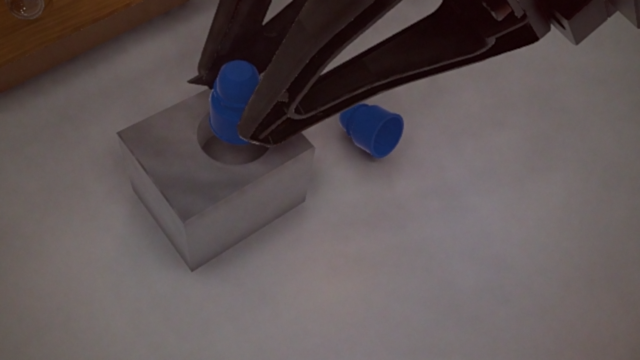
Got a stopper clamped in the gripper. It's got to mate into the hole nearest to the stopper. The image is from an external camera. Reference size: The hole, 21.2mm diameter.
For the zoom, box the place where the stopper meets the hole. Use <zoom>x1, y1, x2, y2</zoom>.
<zoom>180, 60, 320, 200</zoom>
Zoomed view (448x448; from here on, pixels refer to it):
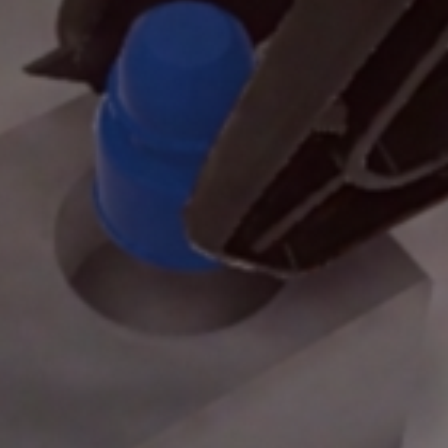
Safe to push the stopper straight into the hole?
Yes. It's lined up and straight, so guide it straight in.
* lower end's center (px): (191,194)
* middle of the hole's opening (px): (177,235)
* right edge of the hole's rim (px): (298,237)
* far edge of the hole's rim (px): (177,141)
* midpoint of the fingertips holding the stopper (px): (169,154)
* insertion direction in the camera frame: [-0.12, 0.53, 0.84]
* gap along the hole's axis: 4.1 mm
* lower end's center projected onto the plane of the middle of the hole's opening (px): (190,223)
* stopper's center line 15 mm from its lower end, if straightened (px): (191,77)
